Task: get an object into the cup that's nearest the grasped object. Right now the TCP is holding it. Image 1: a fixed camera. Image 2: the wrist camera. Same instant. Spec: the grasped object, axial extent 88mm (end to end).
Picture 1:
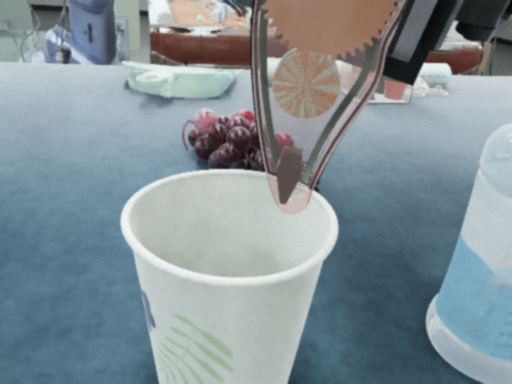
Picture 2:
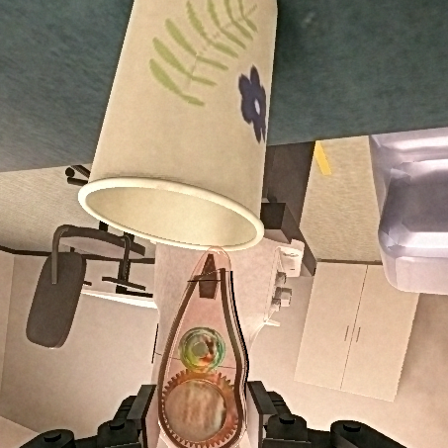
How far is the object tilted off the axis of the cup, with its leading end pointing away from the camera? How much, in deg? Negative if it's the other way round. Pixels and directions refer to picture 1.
2.0
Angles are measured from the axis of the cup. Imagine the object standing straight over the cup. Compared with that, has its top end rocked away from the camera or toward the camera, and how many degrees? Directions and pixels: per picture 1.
Toward the camera, 2.0 degrees.
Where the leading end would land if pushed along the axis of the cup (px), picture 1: (286, 223)
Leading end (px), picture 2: (217, 248)
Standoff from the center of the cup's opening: 6.3 mm
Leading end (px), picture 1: (288, 207)
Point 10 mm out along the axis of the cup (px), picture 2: (172, 250)
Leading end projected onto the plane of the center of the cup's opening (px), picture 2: (220, 232)
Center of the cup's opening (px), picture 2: (176, 225)
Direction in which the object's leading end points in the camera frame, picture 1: [-0.17, 0.86, 0.48]
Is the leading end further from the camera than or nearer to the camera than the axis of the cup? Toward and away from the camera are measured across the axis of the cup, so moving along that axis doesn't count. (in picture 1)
Nearer
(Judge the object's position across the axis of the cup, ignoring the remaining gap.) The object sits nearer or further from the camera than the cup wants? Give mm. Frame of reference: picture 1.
Nearer, 3.8 mm.
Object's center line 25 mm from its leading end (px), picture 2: (213, 309)
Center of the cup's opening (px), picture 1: (235, 212)
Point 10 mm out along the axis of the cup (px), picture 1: (236, 187)
